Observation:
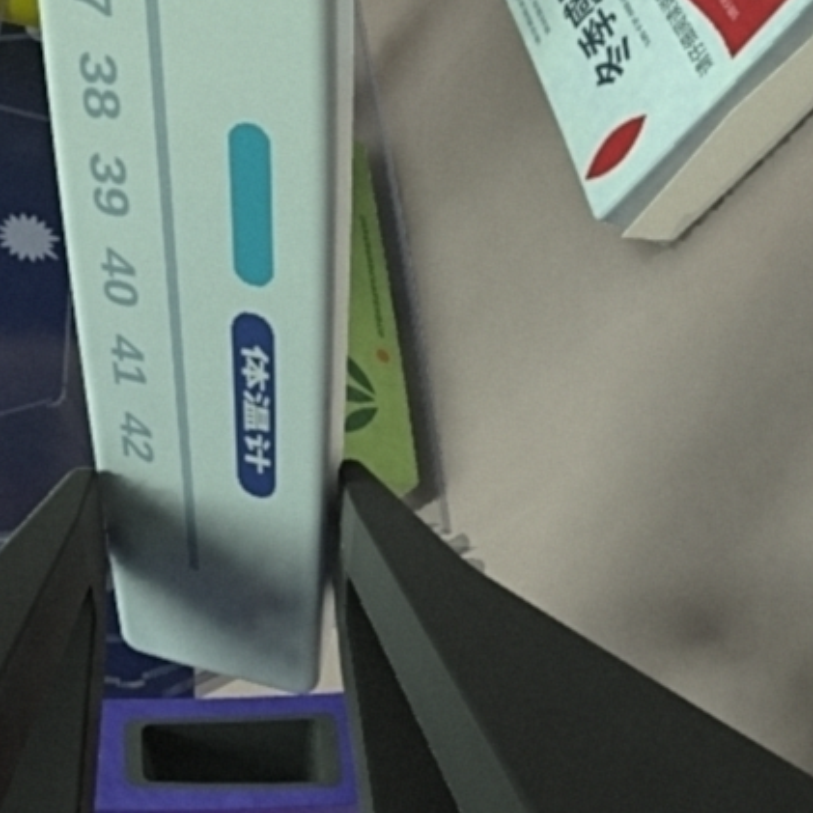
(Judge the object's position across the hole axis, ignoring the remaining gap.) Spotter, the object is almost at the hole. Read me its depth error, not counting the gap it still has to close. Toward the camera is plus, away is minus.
-4.7 mm
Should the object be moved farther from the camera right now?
No
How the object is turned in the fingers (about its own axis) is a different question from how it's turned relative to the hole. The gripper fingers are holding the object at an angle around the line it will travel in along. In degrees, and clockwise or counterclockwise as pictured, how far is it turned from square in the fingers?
19.4 degrees, clockwise
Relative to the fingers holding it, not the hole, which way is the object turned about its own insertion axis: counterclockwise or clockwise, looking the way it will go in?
Clockwise
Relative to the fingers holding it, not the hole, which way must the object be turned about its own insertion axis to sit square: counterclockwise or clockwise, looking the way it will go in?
Counterclockwise
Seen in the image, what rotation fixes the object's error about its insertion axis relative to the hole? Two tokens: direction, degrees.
anticlockwise 18.7
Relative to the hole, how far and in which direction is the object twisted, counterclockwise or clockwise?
It's twisted 18.7° clockwise.
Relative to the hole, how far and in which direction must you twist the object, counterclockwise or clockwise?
Twist it 18.7° counterclockwise.
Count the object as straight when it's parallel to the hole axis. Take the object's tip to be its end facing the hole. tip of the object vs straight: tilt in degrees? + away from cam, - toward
-14.8°
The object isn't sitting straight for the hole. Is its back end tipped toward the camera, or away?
Away
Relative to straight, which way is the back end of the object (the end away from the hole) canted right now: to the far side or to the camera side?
Far side
